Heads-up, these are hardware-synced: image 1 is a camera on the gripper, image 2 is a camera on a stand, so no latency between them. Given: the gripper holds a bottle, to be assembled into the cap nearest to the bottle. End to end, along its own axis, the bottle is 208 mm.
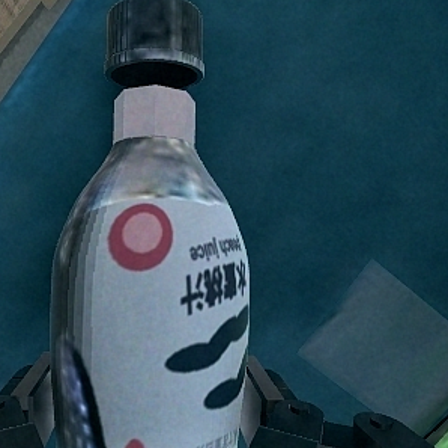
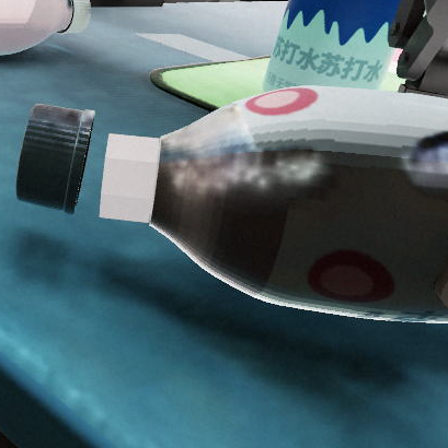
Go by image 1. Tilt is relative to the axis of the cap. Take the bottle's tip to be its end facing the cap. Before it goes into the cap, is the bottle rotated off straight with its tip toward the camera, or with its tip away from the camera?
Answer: It's rotated with its tip away from the camera.

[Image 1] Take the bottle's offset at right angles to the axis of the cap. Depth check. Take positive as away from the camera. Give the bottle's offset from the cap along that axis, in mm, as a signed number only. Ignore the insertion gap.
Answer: +3

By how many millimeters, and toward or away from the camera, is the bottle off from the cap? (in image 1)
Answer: 3 mm away from the camera.
